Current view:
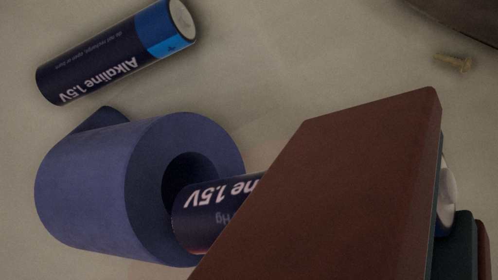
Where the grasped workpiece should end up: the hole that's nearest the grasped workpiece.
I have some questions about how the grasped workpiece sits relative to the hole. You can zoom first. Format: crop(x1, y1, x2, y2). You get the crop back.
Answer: crop(80, 70, 290, 280)
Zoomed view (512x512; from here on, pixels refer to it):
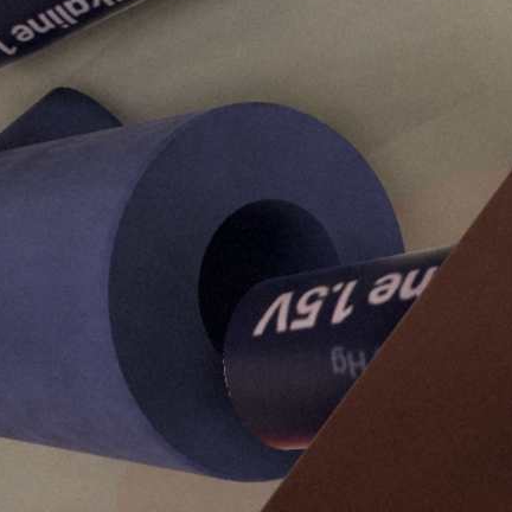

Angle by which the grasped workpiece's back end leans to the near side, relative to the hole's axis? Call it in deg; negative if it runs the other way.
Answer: -9

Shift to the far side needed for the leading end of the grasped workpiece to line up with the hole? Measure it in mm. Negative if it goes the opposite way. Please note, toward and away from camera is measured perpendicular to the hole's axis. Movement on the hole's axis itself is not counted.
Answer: 5.1

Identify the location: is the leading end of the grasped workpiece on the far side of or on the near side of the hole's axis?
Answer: near side
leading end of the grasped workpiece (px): (280, 363)
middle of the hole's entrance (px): (274, 289)
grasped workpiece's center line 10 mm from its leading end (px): (373, 351)
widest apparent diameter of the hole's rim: 181 px
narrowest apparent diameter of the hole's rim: 144 px
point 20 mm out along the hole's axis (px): (427, 287)
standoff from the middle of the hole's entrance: 7.9 mm
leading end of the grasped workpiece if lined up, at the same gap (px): (329, 288)
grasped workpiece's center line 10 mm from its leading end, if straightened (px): (359, 368)
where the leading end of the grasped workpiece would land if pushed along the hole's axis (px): (225, 359)
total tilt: 12°
